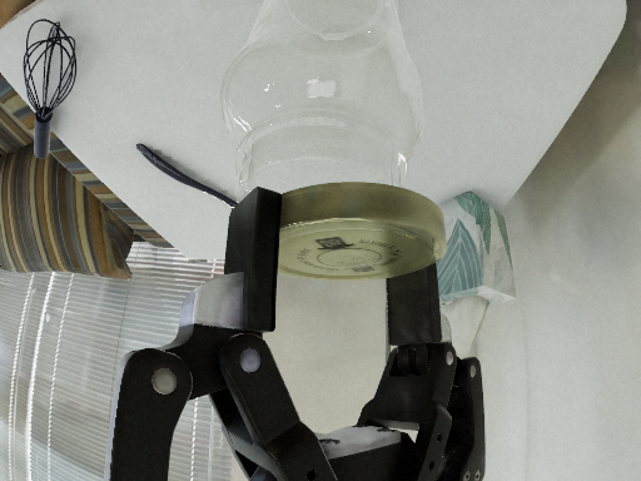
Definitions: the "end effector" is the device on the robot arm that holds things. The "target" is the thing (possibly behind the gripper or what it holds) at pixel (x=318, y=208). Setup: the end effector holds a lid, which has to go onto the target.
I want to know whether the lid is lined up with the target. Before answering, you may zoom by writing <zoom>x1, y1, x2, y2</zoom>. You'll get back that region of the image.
<zoom>150, 60, 510, 420</zoom>
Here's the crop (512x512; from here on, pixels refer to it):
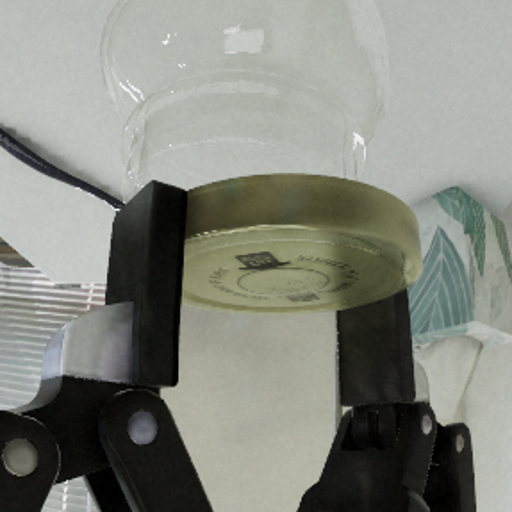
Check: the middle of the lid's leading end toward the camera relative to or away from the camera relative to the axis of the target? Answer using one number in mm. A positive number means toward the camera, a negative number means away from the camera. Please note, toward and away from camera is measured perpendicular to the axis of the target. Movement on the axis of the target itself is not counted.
-1
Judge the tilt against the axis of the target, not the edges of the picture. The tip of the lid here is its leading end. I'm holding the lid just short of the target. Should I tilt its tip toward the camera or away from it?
Away from the camera.
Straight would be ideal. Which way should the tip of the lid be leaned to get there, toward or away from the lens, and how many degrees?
Away from the lens, 3°
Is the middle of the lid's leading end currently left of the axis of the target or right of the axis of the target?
right
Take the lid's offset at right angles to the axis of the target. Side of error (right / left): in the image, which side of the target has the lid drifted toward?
Right
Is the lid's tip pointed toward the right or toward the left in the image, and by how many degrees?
Toward the left, 3°
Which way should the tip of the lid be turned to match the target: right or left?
Right
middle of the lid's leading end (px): x=281, y=241
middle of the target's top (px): x=239, y=211
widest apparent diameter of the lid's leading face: 276 px
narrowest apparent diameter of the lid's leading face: 110 px
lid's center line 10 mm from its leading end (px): x=281, y=281
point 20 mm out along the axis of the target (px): x=234, y=287
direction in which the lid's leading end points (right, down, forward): [0.01, -0.94, 0.34]
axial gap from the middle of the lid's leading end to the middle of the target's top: 7 mm
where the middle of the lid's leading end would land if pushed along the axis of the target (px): x=281, y=214
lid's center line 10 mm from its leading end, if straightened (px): x=280, y=280
